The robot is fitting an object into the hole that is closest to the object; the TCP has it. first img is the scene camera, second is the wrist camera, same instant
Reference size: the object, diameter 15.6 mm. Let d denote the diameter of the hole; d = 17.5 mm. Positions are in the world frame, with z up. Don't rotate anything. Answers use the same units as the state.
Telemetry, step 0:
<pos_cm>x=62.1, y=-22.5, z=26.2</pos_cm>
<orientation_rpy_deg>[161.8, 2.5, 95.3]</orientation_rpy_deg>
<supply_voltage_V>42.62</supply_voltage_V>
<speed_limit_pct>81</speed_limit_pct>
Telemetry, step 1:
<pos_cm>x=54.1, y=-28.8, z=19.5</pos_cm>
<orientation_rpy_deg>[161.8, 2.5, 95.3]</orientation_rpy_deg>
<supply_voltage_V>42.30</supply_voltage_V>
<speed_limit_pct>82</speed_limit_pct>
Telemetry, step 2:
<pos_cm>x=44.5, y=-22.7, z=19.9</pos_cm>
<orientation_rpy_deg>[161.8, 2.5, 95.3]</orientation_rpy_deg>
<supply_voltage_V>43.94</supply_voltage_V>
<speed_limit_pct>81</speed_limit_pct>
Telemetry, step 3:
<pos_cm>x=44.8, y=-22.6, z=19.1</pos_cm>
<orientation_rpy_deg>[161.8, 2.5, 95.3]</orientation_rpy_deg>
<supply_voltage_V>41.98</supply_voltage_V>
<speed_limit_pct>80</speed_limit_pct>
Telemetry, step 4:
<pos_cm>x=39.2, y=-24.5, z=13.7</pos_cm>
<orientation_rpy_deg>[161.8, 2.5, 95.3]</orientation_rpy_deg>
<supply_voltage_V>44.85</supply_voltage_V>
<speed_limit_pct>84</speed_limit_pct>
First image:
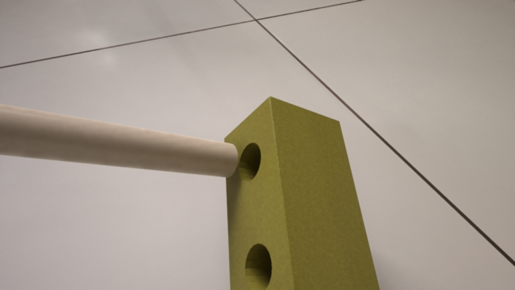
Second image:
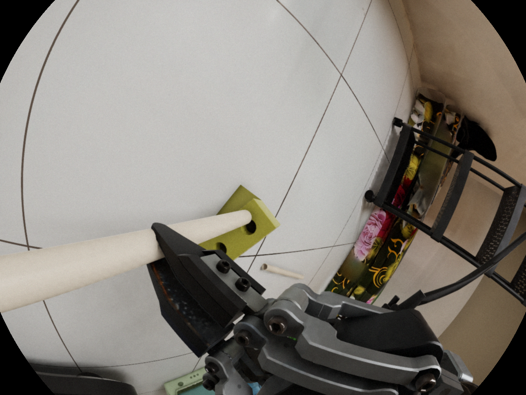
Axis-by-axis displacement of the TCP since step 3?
x=-5.6, y=-1.9, z=-5.4
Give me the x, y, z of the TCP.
x=39.2, y=-24.5, z=13.7
